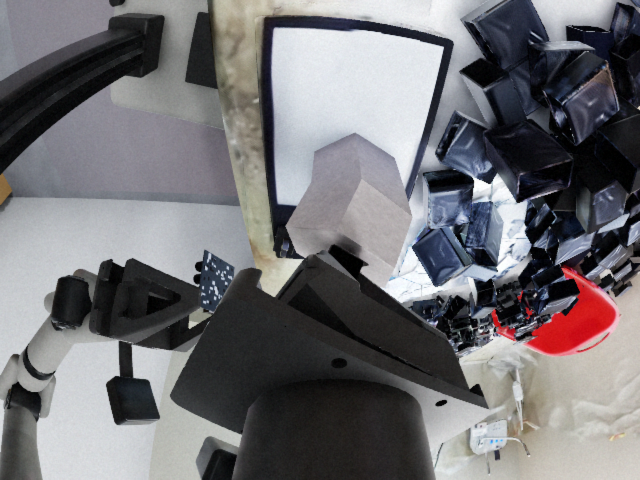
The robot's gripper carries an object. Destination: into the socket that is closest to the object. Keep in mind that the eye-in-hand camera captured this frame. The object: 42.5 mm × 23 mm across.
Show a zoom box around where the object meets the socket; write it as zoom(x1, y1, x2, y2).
zoom(300, 200, 410, 310)
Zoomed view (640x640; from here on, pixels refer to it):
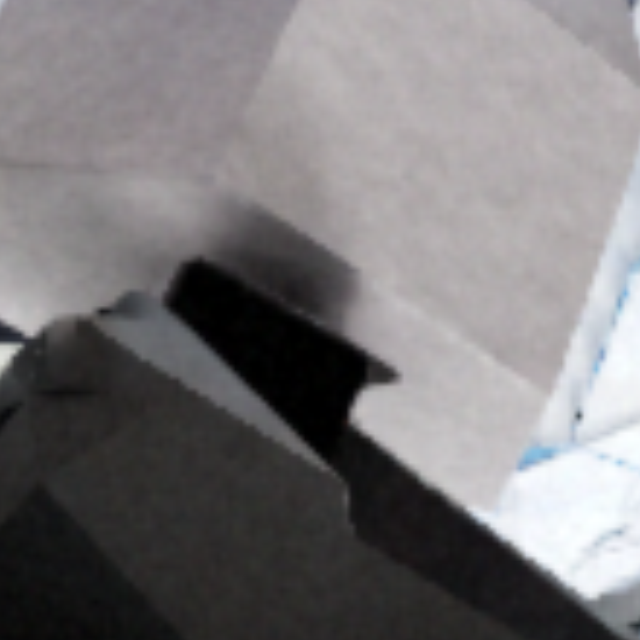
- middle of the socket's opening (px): (223, 349)
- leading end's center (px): (222, 347)
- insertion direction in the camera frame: [0.42, -0.83, 0.36]
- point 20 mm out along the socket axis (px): (152, 501)
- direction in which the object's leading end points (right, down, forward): [0.43, -0.82, 0.37]
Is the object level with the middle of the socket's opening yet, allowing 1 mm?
yes
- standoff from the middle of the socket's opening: 0.8 mm
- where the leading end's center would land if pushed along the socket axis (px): (225, 341)
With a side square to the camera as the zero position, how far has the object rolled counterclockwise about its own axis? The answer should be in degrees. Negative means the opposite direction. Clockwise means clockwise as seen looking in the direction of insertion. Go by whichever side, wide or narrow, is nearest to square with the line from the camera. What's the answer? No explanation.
-11
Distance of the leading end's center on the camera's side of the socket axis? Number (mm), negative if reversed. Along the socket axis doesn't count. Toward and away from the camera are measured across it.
2.6
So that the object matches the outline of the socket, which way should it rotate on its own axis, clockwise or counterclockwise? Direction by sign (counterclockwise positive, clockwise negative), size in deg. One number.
-8
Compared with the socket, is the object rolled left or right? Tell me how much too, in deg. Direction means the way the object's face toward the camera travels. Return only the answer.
8° left
